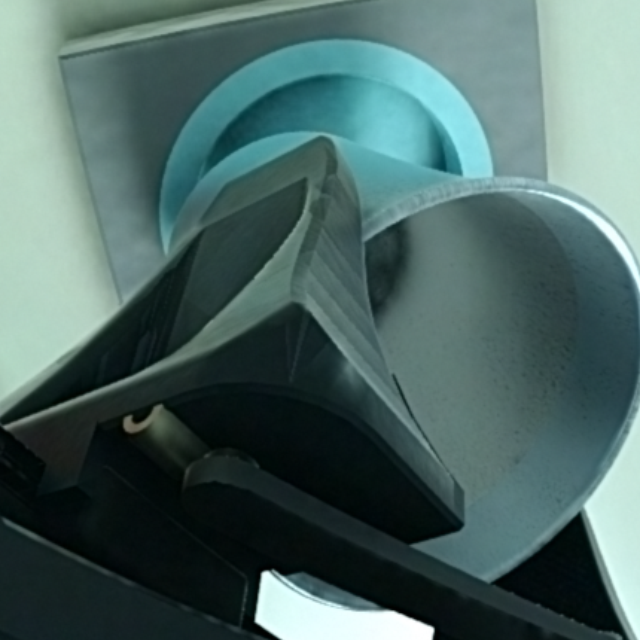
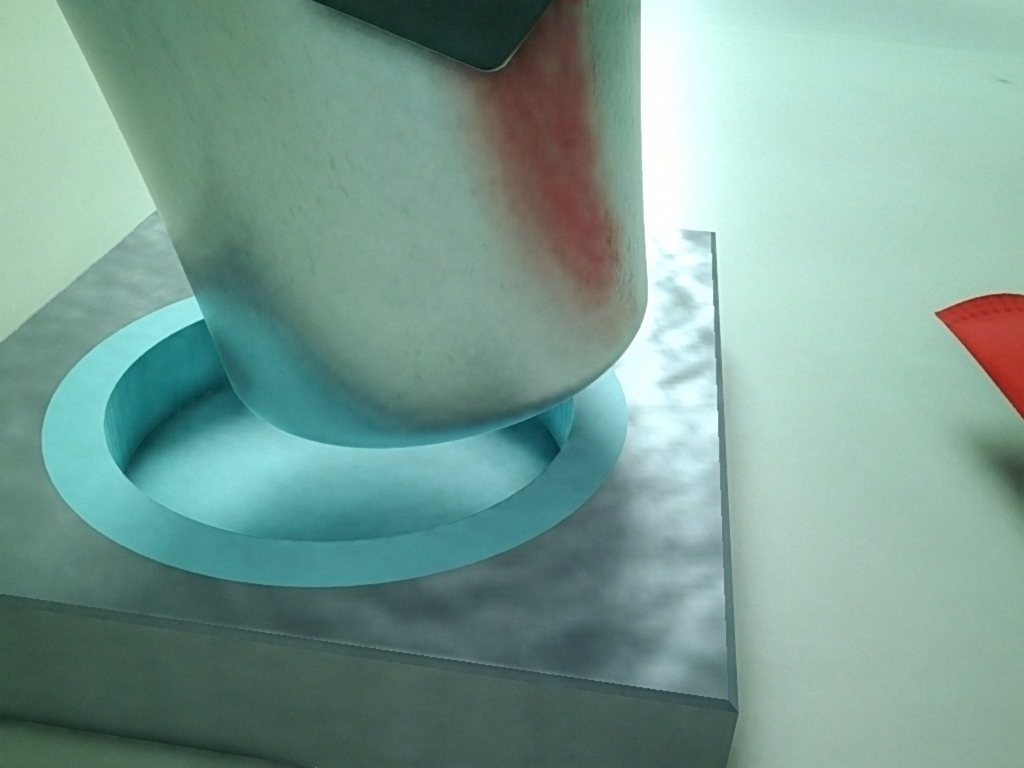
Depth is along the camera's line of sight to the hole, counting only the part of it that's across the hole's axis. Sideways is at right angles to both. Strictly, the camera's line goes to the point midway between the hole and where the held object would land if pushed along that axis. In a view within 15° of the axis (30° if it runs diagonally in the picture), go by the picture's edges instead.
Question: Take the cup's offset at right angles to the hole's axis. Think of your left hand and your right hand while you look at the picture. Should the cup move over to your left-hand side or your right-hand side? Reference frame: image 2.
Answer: It should move over to the left-hand side.
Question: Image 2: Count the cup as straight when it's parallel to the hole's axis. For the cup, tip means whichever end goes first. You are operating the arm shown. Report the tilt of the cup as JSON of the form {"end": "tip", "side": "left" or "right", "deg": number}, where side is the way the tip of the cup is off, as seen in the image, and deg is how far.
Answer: {"end": "tip", "side": "right", "deg": 12}
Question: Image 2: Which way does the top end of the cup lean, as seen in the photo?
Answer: Left
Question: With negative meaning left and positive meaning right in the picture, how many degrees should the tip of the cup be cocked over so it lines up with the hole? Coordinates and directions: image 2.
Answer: -12°
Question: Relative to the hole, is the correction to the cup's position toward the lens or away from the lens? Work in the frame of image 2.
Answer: Toward the lens
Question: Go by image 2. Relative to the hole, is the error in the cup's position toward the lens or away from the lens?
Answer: Away from the lens
